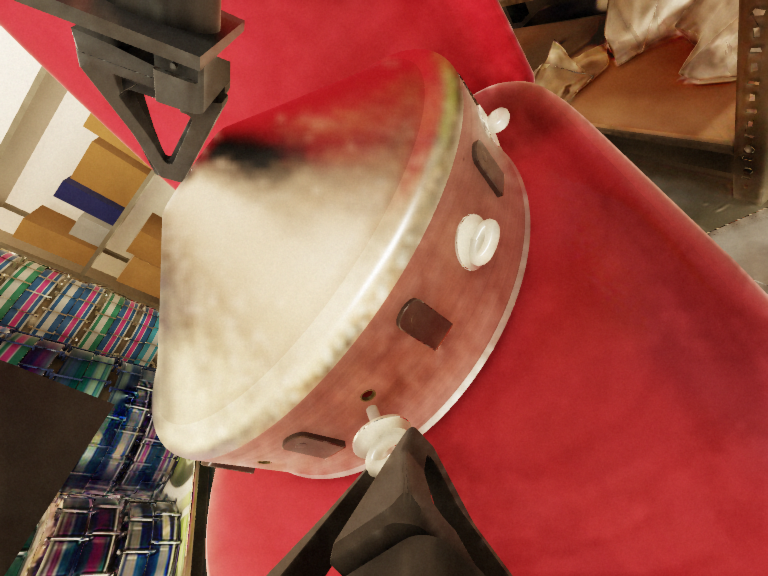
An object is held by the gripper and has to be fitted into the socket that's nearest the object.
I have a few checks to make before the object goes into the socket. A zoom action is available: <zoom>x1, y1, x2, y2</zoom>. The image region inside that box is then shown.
<zoom>340, 390, 440, 490</zoom>
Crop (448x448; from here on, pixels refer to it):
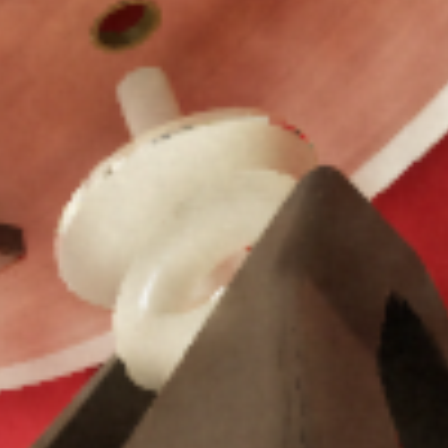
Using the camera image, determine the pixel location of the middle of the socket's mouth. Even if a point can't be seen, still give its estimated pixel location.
[126, 27]
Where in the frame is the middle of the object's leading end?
[141, 85]
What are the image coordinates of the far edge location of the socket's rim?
[133, 43]
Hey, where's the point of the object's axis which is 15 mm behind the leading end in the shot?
[187, 204]
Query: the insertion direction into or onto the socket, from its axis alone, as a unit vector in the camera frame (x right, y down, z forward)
[-0.36, -0.51, 0.78]
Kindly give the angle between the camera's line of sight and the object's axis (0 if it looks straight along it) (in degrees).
52°
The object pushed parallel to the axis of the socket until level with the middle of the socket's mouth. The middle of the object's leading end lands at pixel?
[133, 65]
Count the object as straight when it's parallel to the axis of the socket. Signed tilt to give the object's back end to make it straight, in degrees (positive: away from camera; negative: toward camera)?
+4°
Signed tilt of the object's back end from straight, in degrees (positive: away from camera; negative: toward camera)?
-4°
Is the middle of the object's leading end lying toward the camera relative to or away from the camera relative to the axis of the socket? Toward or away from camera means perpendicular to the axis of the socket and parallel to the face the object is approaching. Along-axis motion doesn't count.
away
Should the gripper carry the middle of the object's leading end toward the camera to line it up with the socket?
yes
